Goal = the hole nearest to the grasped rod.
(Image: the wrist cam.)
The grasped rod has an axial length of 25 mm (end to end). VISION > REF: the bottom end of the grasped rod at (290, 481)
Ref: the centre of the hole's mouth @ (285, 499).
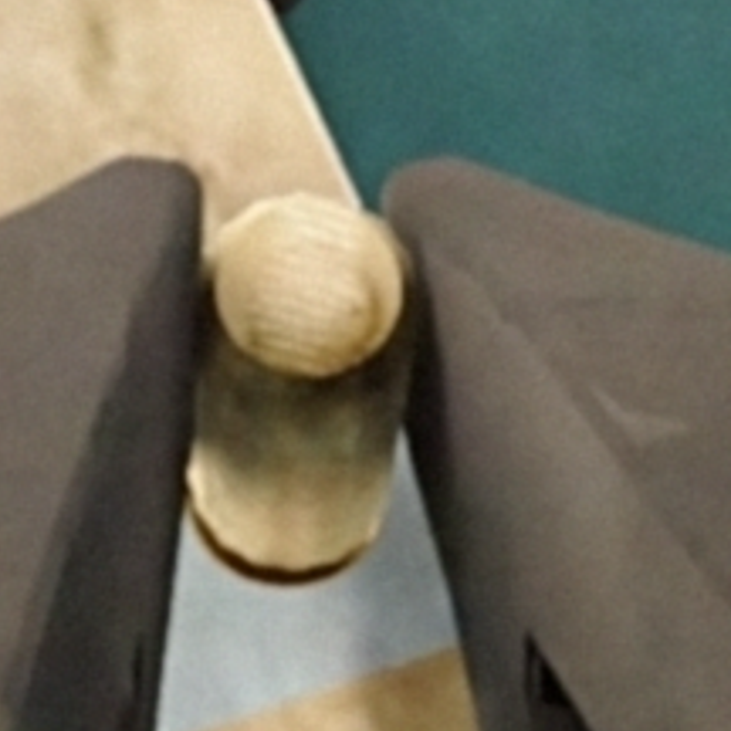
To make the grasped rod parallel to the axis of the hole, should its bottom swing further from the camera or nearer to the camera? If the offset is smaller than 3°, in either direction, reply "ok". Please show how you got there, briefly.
Bottom at (290, 481)
20 mm back along its center line: (304, 328)
If it were straight, that would be at (305, 224)
The difference has a component of 98.8 px nearer to the camera
At about 24.04 px/mm, that's 98.8 / 24.04 = 4.1 mm
Its top leans asin(4.1 / 20) = 12° that way, so its bottom points further from the camera
So: nearer

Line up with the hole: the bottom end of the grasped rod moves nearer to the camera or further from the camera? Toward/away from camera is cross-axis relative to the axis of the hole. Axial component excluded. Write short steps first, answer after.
Bottom at (290, 481), hole at (285, 499)
Gap along the axis ≈ 5.3 mm
Pushed straight in, it lands at (287, 541)
Its miss has a component of 41.4 px nearer to the camera
Scale that way ≈ 21.93 px/mm
Offset = 41.4 / 21.93 = 1.9 mm
So: further

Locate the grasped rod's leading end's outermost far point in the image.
(296, 385)

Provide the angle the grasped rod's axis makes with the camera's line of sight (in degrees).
16

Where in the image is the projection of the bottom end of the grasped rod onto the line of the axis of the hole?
(288, 438)
